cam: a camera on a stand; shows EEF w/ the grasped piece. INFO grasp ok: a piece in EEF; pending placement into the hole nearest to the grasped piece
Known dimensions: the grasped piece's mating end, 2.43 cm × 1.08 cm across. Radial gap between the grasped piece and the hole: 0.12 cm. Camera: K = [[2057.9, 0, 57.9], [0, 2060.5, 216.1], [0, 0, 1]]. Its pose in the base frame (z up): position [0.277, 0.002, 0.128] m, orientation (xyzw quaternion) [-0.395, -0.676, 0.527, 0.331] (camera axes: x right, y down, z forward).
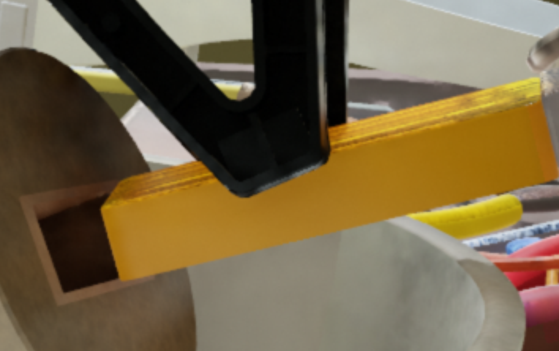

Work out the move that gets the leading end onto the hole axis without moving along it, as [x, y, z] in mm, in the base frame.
[3.4, 0.1, 0.1]

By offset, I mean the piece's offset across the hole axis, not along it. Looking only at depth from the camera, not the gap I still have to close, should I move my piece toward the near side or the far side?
Toward the near side.

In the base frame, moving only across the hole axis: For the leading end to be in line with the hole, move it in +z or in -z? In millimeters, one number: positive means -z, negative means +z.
0

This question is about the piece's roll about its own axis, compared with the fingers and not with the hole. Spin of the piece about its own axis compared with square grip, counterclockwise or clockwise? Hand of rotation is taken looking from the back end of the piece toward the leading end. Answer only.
counterclockwise

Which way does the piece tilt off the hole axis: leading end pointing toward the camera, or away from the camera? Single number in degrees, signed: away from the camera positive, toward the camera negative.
-12

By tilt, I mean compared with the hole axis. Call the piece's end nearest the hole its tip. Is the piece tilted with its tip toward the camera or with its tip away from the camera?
It's tilted 12° with its tip toward the camera.

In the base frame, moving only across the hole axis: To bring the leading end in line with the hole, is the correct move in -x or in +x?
+x

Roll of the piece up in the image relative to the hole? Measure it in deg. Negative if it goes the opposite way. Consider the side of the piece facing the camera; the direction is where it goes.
-11

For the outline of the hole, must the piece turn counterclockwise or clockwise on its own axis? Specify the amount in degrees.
11 deg clockwise

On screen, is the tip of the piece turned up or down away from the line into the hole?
up

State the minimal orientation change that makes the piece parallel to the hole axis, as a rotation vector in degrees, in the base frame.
[8, 6, -10]

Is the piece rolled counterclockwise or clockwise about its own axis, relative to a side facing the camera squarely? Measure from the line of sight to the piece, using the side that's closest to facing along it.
counterclockwise

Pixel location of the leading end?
[116, 229]

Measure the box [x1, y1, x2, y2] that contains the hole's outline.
[31, 189, 143, 293]

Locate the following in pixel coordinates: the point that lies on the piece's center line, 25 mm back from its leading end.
[282, 190]

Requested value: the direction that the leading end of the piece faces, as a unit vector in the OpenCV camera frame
[-0.94, 0.22, 0.26]

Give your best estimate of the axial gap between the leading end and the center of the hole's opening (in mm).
3

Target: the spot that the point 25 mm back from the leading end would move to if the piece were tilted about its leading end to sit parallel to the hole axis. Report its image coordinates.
[265, 169]
